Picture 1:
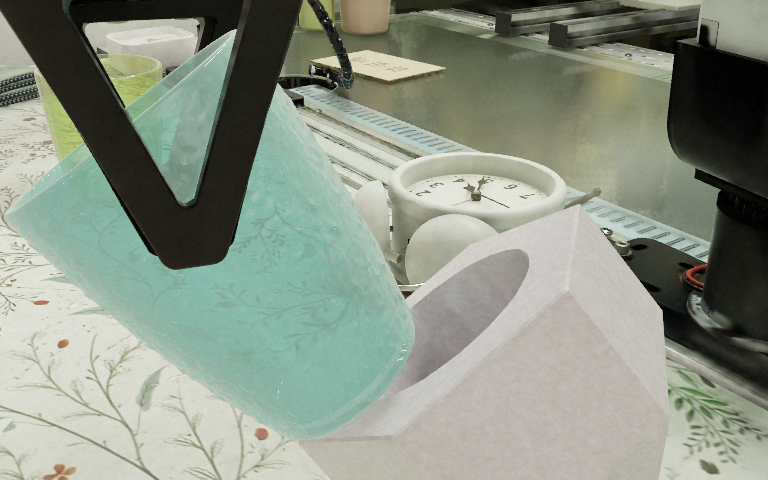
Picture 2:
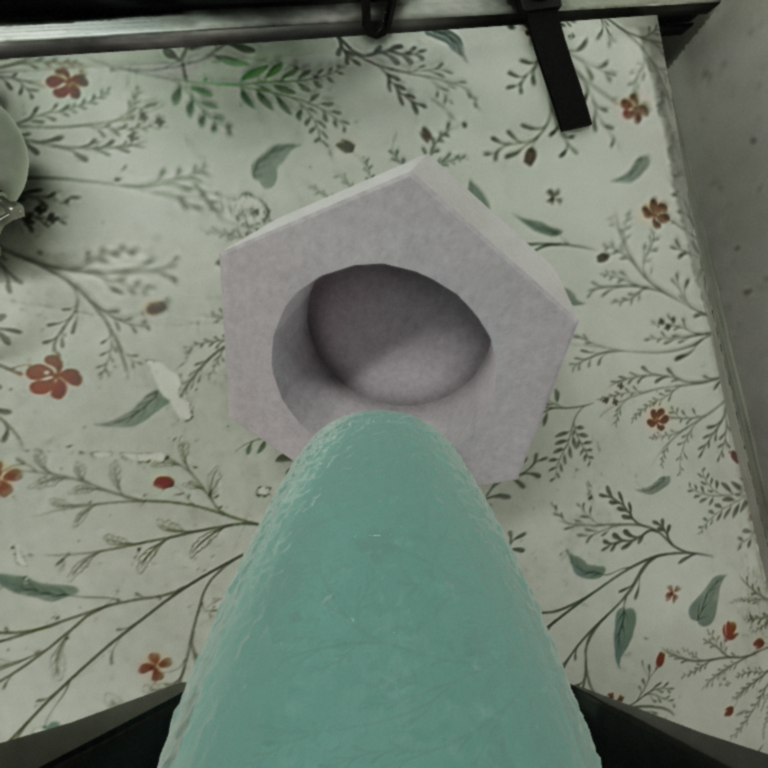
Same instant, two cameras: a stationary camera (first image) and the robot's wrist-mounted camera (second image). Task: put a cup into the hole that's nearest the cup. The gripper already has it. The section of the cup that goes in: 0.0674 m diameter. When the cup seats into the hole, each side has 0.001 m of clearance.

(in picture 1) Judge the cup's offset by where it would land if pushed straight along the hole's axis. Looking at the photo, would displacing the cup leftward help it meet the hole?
No

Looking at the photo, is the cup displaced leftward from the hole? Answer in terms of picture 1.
Yes

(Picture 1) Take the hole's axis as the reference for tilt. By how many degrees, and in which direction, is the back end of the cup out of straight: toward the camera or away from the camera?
10°, toward the camera

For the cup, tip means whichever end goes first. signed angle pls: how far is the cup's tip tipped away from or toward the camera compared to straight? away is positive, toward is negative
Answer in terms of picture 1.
+10°

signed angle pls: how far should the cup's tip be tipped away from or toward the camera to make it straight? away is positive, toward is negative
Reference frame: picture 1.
-10°

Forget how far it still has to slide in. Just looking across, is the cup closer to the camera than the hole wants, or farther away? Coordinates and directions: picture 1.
closer

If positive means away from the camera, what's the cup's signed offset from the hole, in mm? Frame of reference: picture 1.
-3.8 mm

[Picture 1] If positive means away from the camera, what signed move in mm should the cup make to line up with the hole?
+3.8 mm
